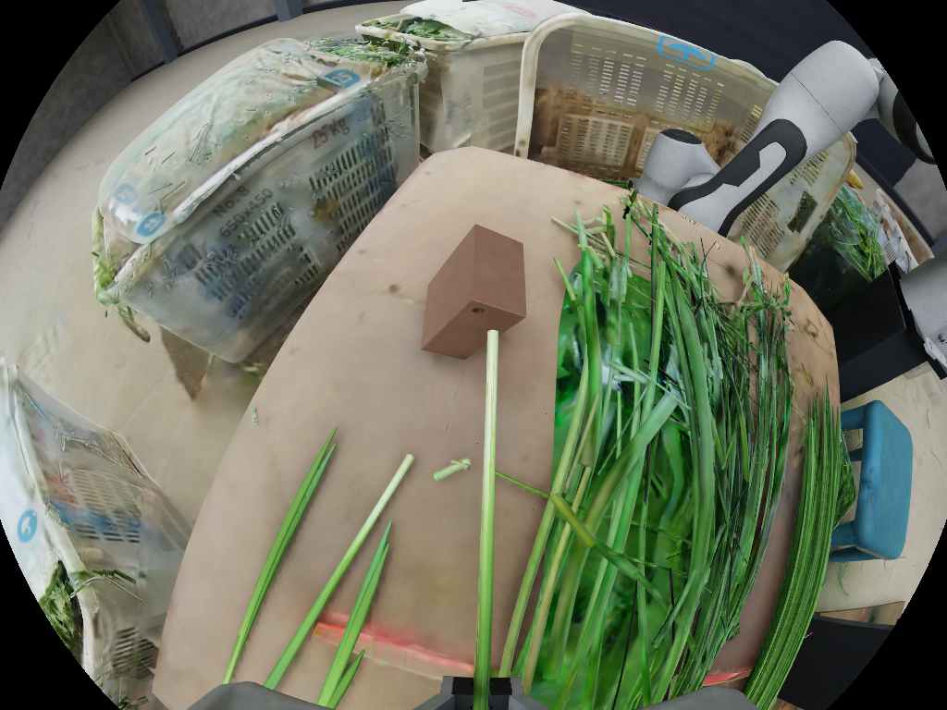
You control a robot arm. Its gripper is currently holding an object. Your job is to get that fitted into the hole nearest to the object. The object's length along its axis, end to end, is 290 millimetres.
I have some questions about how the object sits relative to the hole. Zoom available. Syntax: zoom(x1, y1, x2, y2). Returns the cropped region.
zoom(450, 300, 550, 400)
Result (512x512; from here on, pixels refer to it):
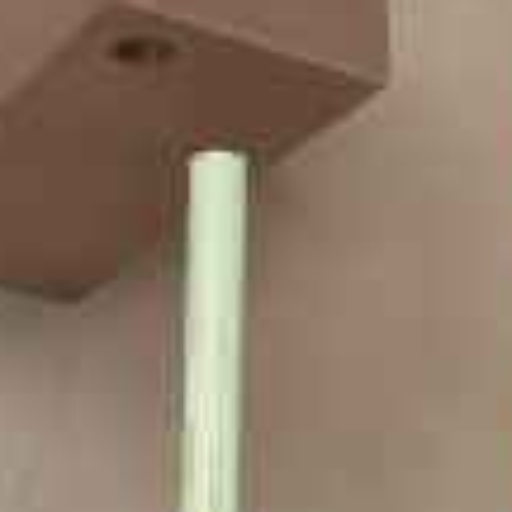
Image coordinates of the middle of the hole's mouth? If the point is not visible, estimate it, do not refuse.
(142, 51)
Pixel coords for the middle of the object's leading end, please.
(218, 149)
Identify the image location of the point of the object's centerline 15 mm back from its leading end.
(215, 315)
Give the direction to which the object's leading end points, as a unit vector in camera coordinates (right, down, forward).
[0.03, -0.96, 0.27]
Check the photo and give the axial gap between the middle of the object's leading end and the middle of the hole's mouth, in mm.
10.0
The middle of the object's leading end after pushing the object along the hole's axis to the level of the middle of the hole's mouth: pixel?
(219, 51)
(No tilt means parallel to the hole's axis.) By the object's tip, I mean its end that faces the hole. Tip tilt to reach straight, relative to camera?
7° away from the camera.
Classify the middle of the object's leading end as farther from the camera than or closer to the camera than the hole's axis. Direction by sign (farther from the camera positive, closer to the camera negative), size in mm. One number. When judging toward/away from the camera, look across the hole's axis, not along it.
-0.4
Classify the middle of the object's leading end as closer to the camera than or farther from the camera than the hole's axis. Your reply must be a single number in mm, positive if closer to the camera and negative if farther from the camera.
0.4
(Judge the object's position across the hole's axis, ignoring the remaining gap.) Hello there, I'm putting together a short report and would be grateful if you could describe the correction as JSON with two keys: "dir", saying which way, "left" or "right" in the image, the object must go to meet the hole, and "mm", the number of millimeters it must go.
{"dir": "left", "mm": 6.9}
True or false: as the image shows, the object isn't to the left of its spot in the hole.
True
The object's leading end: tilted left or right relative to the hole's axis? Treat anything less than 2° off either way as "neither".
neither
